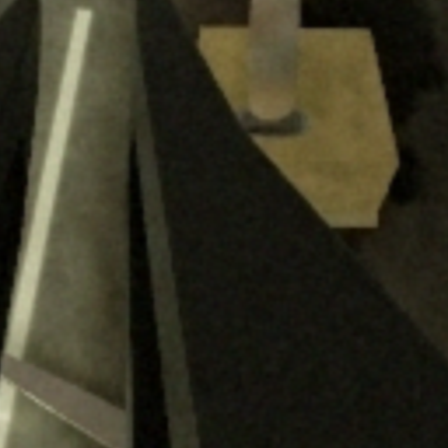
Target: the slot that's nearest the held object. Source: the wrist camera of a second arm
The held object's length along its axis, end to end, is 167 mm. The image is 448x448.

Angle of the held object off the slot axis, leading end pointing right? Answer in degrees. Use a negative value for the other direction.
4
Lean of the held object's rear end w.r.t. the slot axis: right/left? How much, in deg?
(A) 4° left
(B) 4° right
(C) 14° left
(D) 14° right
A
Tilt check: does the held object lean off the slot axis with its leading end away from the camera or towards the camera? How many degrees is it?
towards, 1°
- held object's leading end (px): (270, 119)
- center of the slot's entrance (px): (271, 122)
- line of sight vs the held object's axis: 28°
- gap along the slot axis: 2.2 mm
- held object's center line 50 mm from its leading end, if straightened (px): (291, 23)
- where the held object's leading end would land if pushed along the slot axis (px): (269, 122)
